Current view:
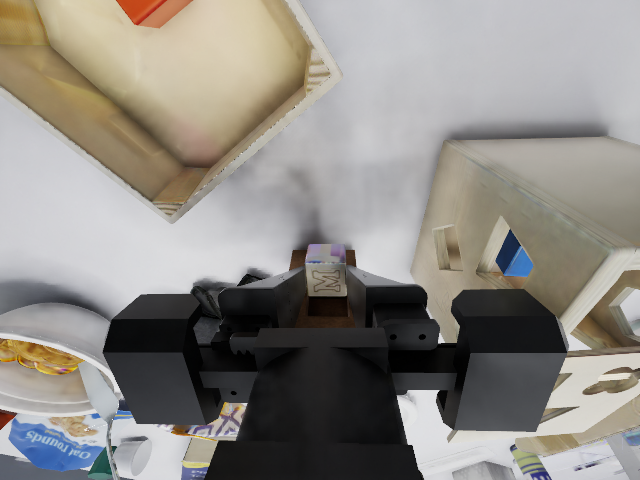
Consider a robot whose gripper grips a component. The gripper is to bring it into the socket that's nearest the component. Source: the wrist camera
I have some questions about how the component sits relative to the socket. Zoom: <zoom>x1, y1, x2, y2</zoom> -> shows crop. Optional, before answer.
<zoom>270, 220, 380, 330</zoom>
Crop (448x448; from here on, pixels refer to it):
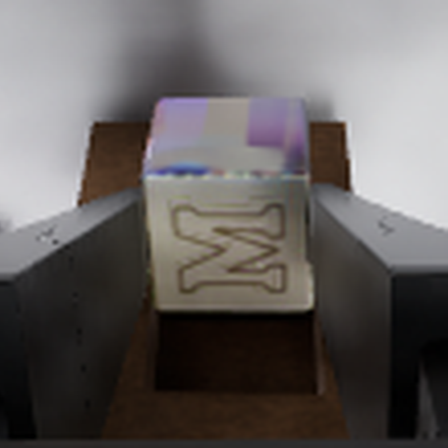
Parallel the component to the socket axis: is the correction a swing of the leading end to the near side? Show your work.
Leading end at [234, 265]
30 mm back along its center line: [228, 133]
If it were straight, that would be at [233, 146]
The difference has a component of 15.2 px to the far side
At about 3.45 px/mm, that's 15.2 / 3.45 = 4.4 mm
Its rear end leans asin(4.4 / 30) = 8° that way, so its leading end points to the near side
Final answer: no
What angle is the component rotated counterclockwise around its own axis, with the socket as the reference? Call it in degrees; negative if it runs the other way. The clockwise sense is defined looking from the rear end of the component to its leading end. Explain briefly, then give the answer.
Across its leading end, its midline runs from [159, 265] to [310, 265]
Matched to the socket, that would run from [159, 266] to [310, 264]
So it's rolled about 1° clockwise
Final answer: -1
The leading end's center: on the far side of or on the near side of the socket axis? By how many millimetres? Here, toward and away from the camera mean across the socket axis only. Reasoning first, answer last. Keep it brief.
Leading end at [234, 265], socket at [234, 324]
Gap along the axis ≈ 5.5 mm
Pushed straight in, it lands at [234, 285]
Its miss has a component of 39.3 px to the far side
Scale that way ≈ 3.84 px/mm
Offset = 39.3 / 3.84 = 10.2 mm
Final answer: 10.2 mm to the far side
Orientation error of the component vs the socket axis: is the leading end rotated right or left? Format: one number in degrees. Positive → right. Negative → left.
2
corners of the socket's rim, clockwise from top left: [155, 262], [316, 263], [325, 394], [142, 392]
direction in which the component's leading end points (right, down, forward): [0.05, 0.89, 0.46]
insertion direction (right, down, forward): [0.02, 0.81, 0.58]
